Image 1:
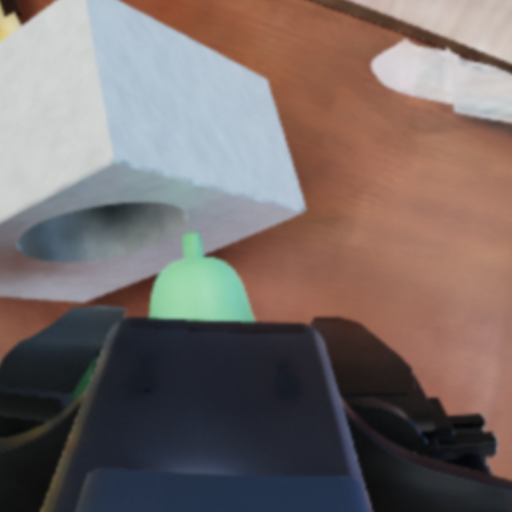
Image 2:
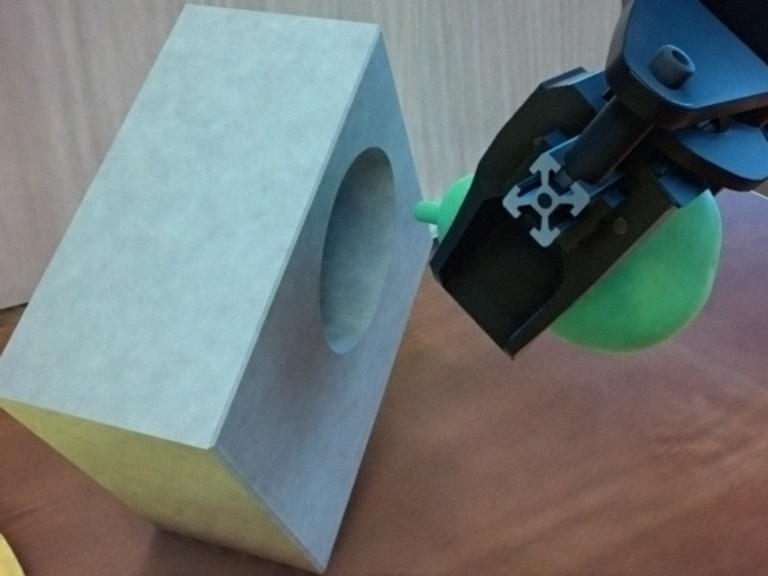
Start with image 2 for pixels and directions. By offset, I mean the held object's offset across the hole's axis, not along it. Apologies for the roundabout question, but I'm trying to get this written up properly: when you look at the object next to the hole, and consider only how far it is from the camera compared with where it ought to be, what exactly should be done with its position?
Move it closer to the camera

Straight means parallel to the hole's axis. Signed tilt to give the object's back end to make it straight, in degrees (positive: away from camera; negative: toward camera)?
+7.1°

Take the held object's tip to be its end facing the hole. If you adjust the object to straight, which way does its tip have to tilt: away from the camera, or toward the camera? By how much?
Toward the camera, 7.1 degrees

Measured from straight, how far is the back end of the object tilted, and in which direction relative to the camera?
7.1°, toward the camera

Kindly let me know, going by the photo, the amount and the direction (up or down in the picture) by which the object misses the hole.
Up, 10 mm

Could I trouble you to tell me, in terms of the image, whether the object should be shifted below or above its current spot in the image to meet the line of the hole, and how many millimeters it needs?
Below, 10 mm
